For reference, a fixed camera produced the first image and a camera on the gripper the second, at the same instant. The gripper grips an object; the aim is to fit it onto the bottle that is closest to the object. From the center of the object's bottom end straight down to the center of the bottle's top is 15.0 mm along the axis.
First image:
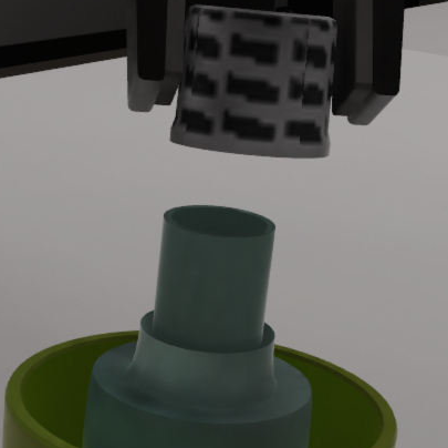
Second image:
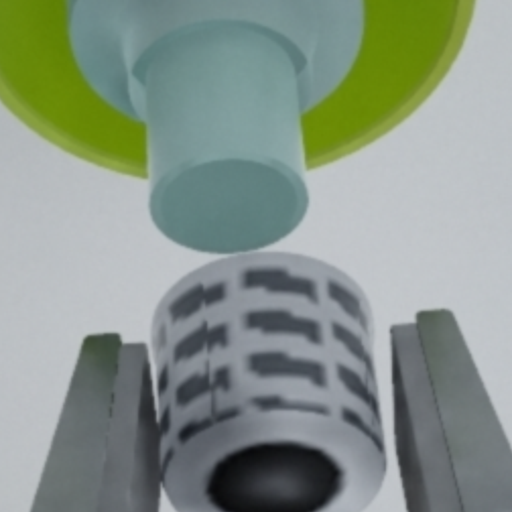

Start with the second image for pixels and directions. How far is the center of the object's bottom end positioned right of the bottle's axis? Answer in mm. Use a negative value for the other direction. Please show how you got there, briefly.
Leading end at (262, 330), bottle at (229, 205)
Gap along the axis ≈ 15.0 mm
Pushed straight on, it lands at (255, 234)
Its miss has a component of 24.3 px right
Scale that way ≈ 7.88 px/mm
Offset = 24.3 / 7.88 = 3.1 mm
=> 3.1

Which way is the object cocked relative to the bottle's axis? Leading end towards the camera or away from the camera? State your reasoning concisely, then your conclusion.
If it were straight, the object would be seen about 55° from end-on
It's seen about 48° from end-on
Its rear end leans 55 - 48 = 7° towards the camera, so its leading end points away from the camera
=> Away

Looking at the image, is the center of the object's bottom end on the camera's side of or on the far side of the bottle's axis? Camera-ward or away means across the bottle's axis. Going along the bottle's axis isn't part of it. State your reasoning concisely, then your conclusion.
The second image: leading end at (262, 330), bottle at (229, 205)
The first image: leading end at (249, 147), bottle at (219, 220)
Let g be the gap along the axis, d the offset away from the second image's camera, and s the offset to the right in the second image
s ≈ 3.1 mm
In the second image it looks 15.5 mm out along the axis: 0.77 g + 0.64 d - 0.01 s = 15.5
In the first image it looks 13.0 mm out along the axis: 0.96 g - 0.26 d + 0.03 s = 13.0
Solving: g = 15.1 mm, d = 6.1 mm
=> Far side
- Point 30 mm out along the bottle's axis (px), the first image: (236, 53)
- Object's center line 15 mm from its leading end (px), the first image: (257, 59)
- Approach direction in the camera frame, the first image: [-0.10, 0.96, 0.24]
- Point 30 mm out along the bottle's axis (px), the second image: (241, 408)
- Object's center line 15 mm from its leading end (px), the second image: (270, 426)
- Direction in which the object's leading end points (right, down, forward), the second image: [-0.06, -0.75, 0.66]
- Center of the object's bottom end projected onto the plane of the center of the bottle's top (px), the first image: (240, 231)
